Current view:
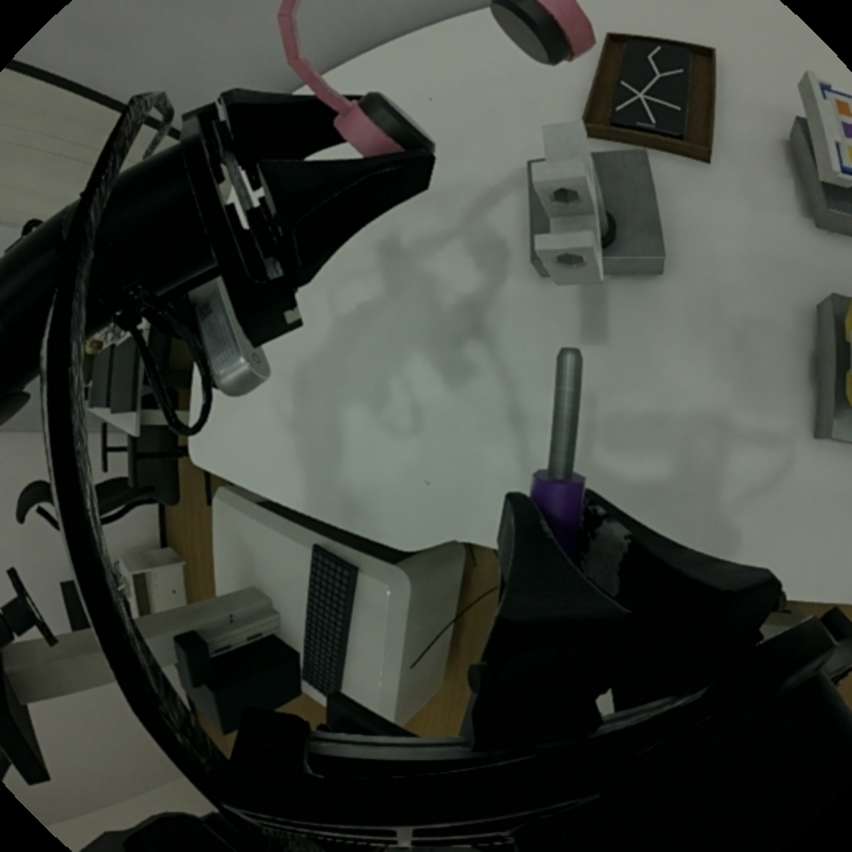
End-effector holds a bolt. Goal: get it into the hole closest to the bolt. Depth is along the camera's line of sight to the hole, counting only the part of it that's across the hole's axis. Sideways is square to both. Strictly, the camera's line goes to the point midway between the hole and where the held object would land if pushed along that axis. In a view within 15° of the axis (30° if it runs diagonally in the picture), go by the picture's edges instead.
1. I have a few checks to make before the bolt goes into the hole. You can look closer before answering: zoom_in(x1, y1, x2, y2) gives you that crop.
zoom_in(390, 190, 690, 490)
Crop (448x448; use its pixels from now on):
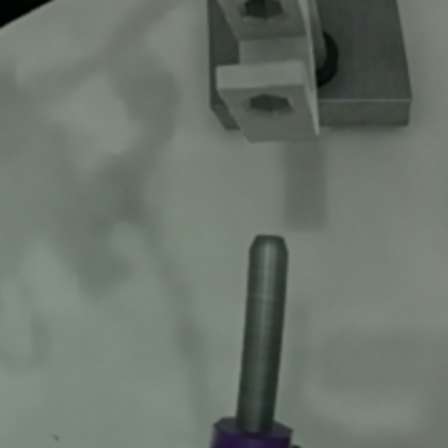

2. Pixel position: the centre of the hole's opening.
[268, 106]

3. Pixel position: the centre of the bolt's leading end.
[269, 235]

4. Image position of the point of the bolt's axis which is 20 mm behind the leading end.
[262, 337]

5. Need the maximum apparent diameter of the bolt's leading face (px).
34

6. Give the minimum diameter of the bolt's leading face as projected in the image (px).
2

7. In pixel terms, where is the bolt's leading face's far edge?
[269, 236]

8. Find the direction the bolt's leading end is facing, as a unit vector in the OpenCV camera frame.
[0.04, -0.99, -0.16]

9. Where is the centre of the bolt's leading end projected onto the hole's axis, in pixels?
[269, 241]

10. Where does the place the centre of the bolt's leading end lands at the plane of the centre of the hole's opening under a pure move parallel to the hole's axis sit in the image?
[267, 95]

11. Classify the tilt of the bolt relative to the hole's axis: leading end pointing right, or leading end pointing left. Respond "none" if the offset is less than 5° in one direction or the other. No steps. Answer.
none

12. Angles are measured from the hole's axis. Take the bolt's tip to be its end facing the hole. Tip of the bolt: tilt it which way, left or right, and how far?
2° to the left

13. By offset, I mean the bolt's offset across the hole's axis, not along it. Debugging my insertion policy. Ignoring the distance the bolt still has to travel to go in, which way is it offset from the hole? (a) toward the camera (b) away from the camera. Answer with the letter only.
a

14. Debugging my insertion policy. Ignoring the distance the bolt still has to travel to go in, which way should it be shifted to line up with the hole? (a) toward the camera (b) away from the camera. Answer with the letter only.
b

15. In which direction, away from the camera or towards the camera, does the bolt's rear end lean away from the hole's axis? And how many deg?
8° away

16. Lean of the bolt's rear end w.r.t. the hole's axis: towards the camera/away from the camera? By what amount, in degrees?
8° away
